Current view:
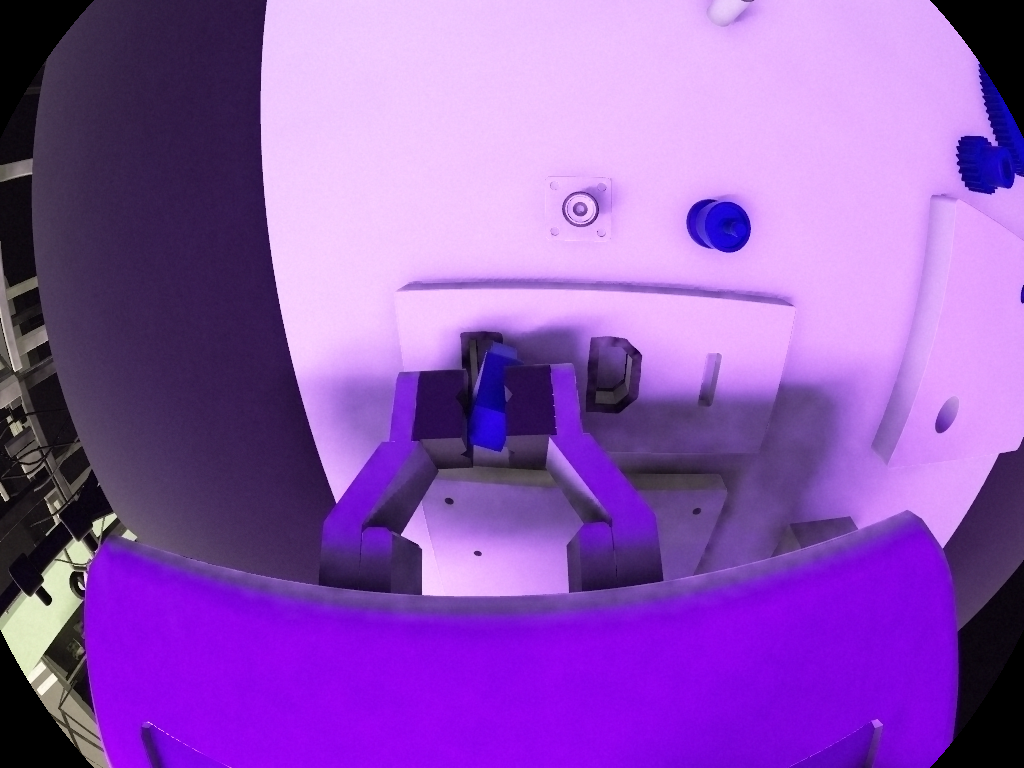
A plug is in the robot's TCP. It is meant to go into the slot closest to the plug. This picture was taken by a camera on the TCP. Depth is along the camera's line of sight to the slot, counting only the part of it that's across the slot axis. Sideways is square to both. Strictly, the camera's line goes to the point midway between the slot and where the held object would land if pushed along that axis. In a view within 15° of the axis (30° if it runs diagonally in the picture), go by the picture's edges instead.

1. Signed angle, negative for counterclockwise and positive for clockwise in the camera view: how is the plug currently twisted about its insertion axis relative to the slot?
20°
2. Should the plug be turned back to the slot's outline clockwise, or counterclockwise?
counterclockwise
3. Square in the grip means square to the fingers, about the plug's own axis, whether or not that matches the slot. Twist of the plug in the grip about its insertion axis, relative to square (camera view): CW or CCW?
CW
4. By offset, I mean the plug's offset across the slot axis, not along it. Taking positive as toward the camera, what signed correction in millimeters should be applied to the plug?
-3 mm
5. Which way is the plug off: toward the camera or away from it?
Toward the camera, 3 mm.
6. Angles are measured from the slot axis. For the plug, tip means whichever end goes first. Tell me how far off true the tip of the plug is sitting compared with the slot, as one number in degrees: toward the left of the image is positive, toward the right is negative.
7°
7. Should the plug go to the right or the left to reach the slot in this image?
The left
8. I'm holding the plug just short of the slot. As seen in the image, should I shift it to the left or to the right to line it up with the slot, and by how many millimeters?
To the left, 3 mm
